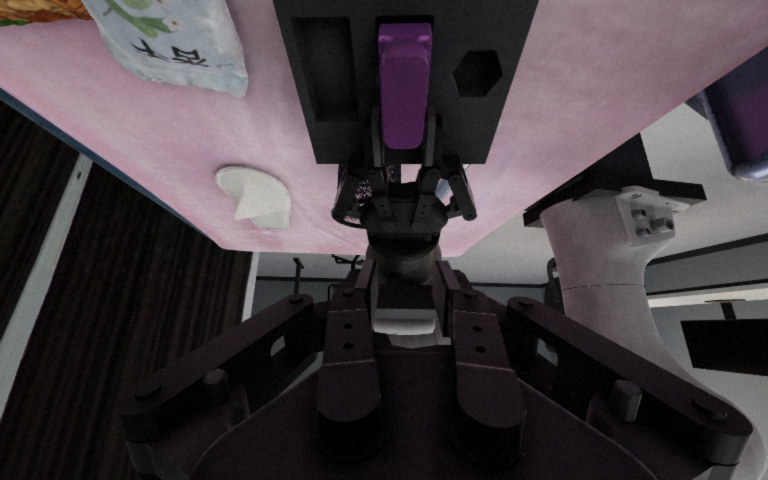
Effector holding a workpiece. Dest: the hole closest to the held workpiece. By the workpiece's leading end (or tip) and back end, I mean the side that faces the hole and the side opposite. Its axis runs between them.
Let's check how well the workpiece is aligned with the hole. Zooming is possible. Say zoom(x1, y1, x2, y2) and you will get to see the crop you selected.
zoom(300, 0, 520, 220)
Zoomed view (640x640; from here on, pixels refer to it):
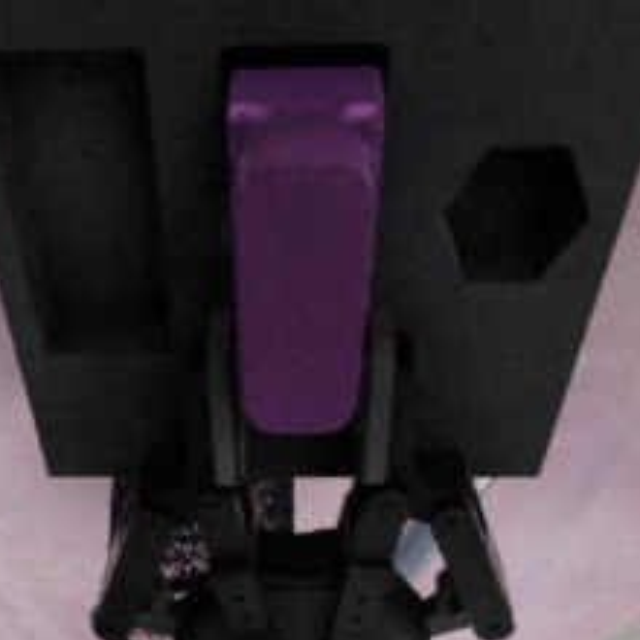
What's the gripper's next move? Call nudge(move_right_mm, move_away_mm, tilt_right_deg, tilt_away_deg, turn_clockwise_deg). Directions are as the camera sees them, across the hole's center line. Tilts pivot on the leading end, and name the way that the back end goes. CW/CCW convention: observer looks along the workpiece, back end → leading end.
nudge(-0.9, -1.3, 1, 2, 1)
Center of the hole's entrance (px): [298, 221]
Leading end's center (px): [302, 229]
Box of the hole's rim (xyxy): [215, 43, 391, 353]
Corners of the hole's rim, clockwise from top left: [215, 46], [391, 43], [361, 353], [228, 353]
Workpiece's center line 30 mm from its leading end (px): [301, 299]
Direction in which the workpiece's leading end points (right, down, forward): [0.04, -0.81, 0.59]
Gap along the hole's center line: 2 mm
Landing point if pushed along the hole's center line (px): [302, 226]
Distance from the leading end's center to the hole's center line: 2 mm
